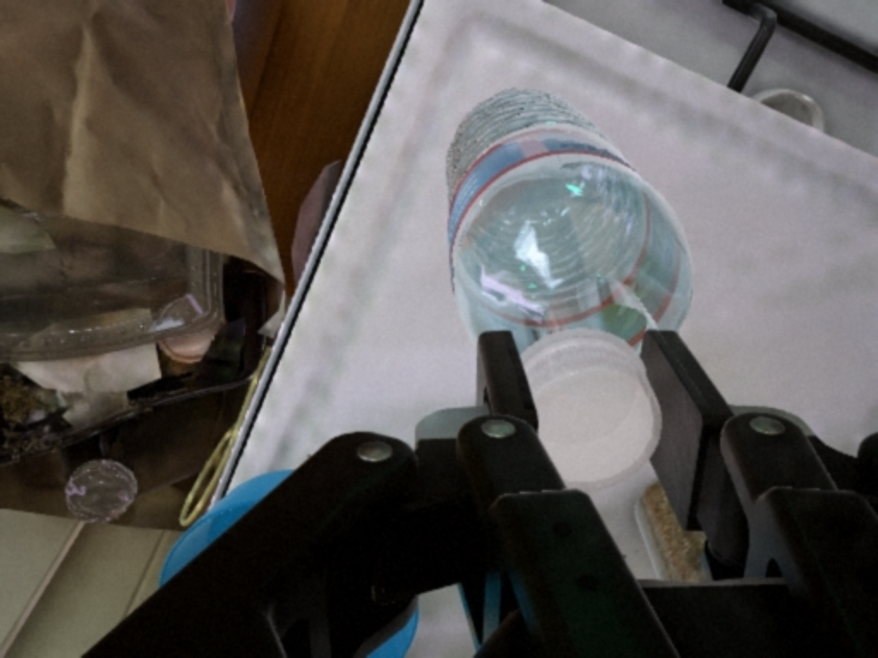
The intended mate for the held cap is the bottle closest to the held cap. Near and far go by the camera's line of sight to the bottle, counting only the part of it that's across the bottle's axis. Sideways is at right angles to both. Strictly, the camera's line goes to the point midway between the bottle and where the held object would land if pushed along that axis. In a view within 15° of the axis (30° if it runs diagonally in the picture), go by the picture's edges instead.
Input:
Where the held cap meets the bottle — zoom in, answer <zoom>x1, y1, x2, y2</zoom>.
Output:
<zoom>440, 260, 760, 580</zoom>
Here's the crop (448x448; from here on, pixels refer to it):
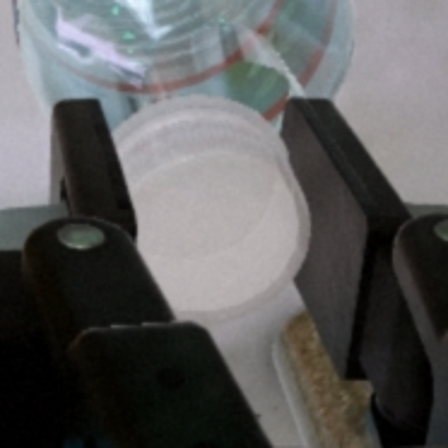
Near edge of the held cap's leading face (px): (153, 102)
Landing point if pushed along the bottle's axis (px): (172, 137)
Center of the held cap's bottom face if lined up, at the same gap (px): (257, 185)
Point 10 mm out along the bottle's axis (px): (248, 165)
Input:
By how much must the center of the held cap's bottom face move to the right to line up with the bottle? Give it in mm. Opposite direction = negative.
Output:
8.7
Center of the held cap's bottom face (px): (189, 186)
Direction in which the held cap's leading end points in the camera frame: [-0.02, -0.42, 0.91]
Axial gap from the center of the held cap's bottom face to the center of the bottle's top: 16.4 mm
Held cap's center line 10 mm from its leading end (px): (202, 223)
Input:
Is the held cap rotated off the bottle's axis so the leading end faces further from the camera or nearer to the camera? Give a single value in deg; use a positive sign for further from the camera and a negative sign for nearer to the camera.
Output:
-2
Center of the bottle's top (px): (234, 136)
